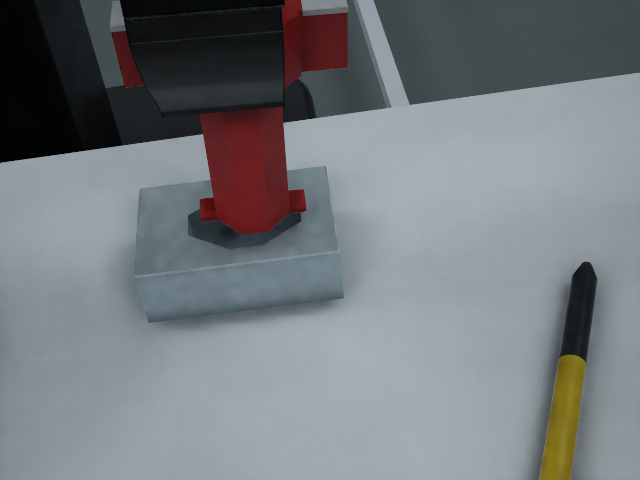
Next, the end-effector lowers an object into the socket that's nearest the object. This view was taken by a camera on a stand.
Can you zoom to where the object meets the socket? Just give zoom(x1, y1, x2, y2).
zoom(110, 50, 400, 340)
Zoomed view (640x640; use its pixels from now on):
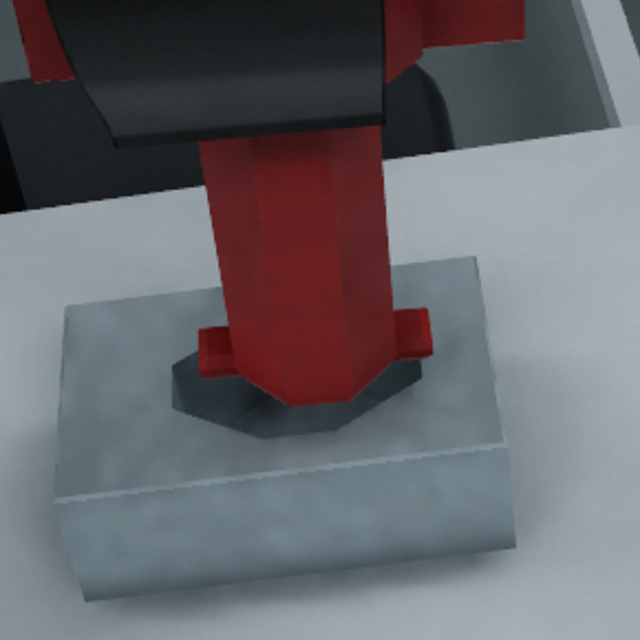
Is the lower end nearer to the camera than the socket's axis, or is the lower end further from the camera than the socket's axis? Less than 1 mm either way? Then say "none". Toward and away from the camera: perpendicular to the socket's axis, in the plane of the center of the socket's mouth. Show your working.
Lower end at (316, 353), socket at (295, 371)
Gap along the axis ≈ 4.3 mm
Pushed straight in, it lands at (320, 378)
Its miss has a component of 11.0 px nearer to the camera
Scale that way ≈ 5.36 px/mm
Offset = 11.0 / 5.36 = 2.1 mm
Final answer: Nearer
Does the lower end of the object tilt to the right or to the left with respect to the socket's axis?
Left
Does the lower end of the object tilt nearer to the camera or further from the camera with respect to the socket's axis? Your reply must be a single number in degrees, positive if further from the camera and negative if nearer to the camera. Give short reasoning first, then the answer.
If it were straight, the object would be seen about 47° from end-on
It's seen about 44° from end-on
Its tail end leans 47 - 44 = 3° nearer to the camera, so its lower end points further from the camera
Final answer: +3
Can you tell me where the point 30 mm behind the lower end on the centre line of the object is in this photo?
(295, 174)
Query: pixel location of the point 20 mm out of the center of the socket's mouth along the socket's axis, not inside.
(273, 253)
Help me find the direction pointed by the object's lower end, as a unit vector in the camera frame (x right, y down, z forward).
[0.02, 0.66, 0.75]
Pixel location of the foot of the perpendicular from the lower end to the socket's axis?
(291, 347)
